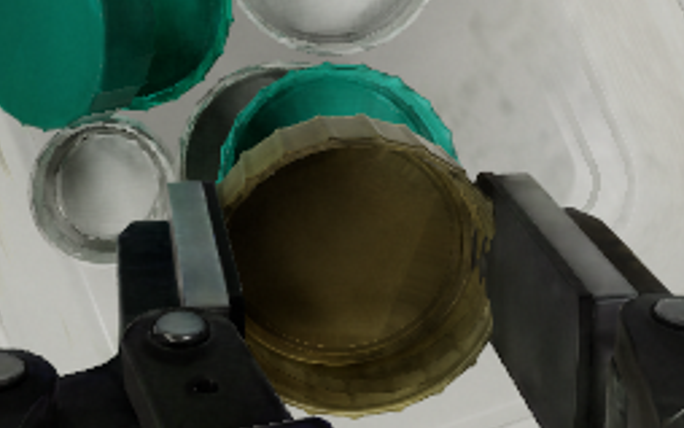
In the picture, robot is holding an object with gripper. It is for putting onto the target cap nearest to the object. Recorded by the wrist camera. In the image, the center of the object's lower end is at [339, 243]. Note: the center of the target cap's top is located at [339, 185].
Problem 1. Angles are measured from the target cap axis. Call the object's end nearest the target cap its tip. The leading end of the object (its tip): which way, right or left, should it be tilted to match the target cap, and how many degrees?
Right, 6.9°
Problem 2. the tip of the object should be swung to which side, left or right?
right
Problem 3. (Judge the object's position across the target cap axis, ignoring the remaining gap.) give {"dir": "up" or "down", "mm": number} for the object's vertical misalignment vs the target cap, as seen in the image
{"dir": "down", "mm": 3.3}
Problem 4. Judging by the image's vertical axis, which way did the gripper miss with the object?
Down
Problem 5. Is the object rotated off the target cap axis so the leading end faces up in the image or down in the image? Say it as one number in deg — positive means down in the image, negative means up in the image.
-14.3
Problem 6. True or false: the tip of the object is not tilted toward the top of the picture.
False
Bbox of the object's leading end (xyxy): [198, 111, 480, 371]
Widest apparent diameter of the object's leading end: 283 px
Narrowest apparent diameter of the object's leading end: 256 px
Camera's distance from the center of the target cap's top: 20.2 cm
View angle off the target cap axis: 9.5°
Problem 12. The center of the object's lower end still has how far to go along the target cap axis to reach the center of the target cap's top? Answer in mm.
Can't tell exactly from nearly end-on: roughly 18 to 40 mm. A look from the side would settle it.
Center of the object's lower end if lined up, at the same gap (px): [356, 220]
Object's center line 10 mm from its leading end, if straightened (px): [344, 259]
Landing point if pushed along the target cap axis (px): [325, 204]
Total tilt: 15.9°
